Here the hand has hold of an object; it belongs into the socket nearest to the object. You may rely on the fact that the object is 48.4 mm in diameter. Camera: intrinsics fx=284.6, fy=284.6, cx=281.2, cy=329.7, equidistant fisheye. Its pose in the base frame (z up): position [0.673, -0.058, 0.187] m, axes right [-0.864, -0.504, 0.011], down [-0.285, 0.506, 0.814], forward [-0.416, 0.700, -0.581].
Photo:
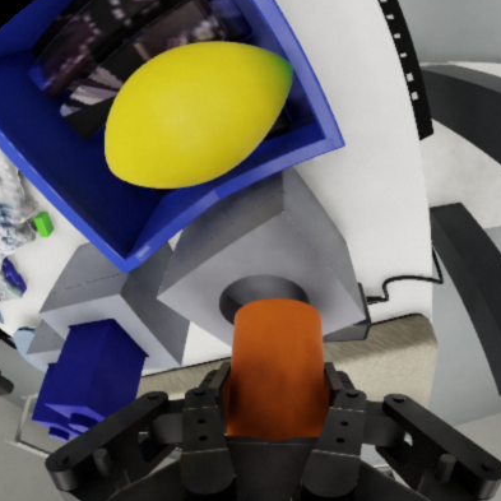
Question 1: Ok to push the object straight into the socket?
No. Tilt the object's back end 10° towards the camera, pivoting on its leading end. Shift the object 8.0 mm left. Then push it straight in.

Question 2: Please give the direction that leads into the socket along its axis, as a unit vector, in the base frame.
[0.00, 0.00, -1.00]

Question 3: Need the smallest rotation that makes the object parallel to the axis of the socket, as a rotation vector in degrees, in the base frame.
[10, 4, 0]

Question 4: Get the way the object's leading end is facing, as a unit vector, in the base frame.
[0.08, -0.17, -0.98]

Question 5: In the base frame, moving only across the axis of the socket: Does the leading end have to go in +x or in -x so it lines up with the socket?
+x
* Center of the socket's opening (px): (264, 308)
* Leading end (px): (278, 320)
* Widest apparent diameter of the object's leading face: 87 px
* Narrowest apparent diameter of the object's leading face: 40 px
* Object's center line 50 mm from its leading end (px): (276, 410)
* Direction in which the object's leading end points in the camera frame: [0.01, -0.91, 0.42]
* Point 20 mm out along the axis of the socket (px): (263, 336)
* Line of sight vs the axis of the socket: 50°

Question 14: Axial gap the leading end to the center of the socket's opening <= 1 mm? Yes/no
No
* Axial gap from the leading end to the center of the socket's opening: 9.1 mm
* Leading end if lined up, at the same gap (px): (263, 320)
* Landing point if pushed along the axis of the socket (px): (278, 307)
